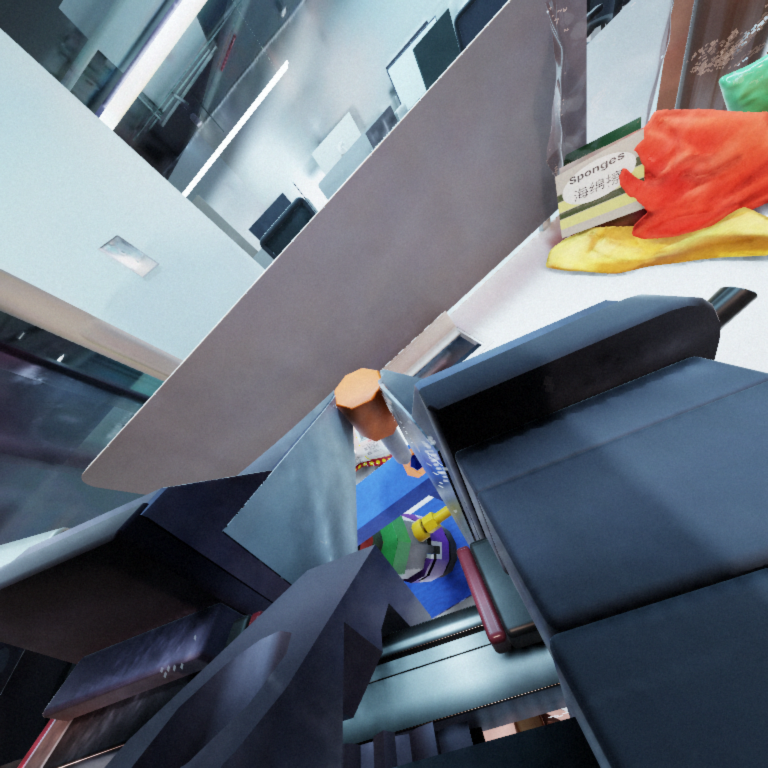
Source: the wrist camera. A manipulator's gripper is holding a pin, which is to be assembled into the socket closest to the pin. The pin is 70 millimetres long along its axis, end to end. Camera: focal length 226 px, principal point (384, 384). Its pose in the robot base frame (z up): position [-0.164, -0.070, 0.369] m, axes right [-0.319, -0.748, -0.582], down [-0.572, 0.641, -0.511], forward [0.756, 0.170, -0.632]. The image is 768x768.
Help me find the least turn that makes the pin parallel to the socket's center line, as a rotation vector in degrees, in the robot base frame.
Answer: [-16, 3, 0]

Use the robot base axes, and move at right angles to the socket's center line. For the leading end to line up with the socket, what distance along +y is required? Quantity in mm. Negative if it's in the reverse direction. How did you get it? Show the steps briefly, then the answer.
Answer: Move down in the image ≈ -3.0 mm, along [-0.49, 0.87, 0.00]
Move farther from the camera ≈ 9.2 mm, along [0.87, 0.49, 0.00]
y: -3.0 × 0.87 + 9.2 × 0.49 = 1.9 mm
Answer: +1.9

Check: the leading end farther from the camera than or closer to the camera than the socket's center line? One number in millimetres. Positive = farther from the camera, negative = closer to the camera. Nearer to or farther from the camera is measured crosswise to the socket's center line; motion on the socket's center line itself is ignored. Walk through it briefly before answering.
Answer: Leading end at (405, 459), socket at (416, 460)
Gap along the axis ≈ 25.3 mm
Pushed straight in, it lands at (425, 470)
Its miss has a component of 11.9 px closer to the camera
Scale that way ≈ 1.29 px/mm
Offset = 11.9 / 1.29 = 9.2 mm
Answer: -9.2

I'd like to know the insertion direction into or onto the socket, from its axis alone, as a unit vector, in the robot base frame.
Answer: [0.00, 0.00, -1.00]

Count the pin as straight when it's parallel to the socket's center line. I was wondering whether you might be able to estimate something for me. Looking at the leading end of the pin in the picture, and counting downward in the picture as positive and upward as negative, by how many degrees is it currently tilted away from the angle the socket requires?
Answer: +12°

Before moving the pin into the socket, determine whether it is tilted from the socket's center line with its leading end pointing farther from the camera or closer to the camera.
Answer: Farther

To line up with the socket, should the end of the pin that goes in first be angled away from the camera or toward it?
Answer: toward
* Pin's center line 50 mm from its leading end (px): (375, 414)
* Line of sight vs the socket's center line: 33 degrees
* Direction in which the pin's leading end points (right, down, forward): [0.33, 0.64, 0.70]
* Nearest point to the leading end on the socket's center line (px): (397, 448)
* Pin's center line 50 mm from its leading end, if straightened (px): (349, 426)
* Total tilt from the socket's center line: 16 degrees
